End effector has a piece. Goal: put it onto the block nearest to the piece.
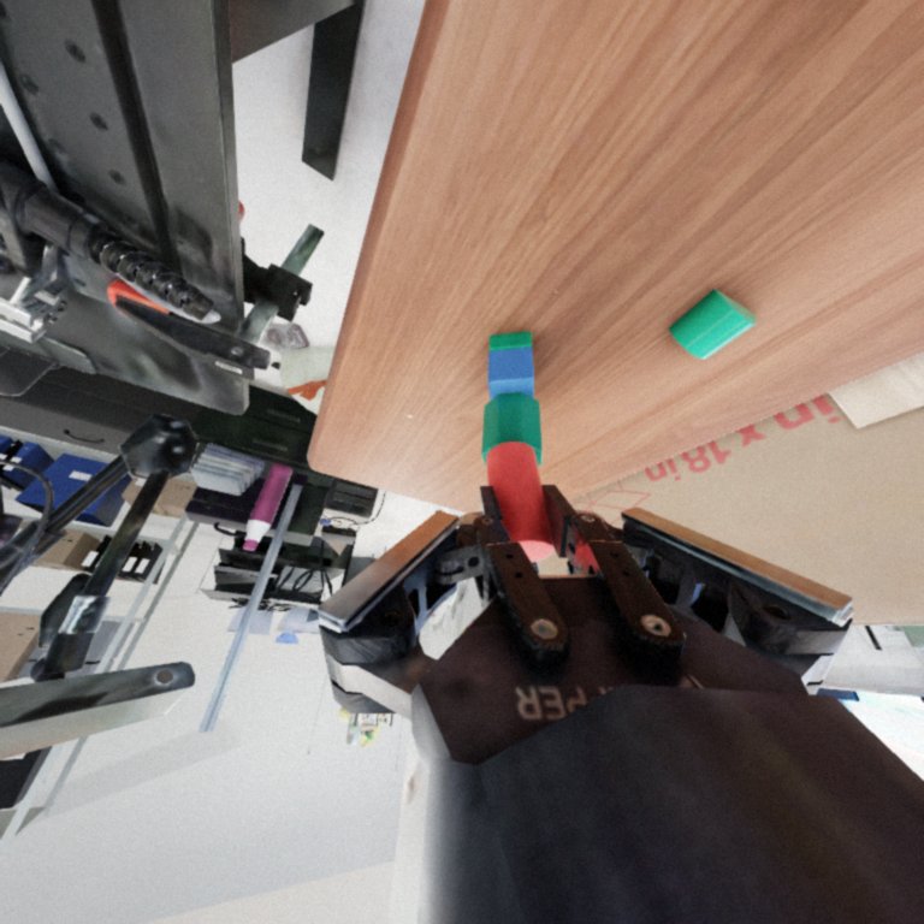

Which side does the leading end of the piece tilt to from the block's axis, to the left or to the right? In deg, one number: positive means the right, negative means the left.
-5
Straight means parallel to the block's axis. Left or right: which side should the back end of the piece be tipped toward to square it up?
Left
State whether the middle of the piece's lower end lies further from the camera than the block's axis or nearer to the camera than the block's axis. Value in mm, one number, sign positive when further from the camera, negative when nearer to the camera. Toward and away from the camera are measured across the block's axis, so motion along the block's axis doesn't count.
-8.4
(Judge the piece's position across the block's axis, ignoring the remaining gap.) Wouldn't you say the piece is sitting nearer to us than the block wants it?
Yes
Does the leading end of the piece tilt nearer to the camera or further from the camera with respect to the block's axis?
further
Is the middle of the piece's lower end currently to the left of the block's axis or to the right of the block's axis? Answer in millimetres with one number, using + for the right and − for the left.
-1.0
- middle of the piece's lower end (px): (510, 457)
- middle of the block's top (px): (512, 459)
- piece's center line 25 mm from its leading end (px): (515, 491)
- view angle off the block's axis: 59°
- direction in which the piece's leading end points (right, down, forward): [-0.01, -0.79, 0.61]
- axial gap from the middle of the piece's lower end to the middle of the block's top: 3.3 mm
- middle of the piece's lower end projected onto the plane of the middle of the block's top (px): (510, 452)
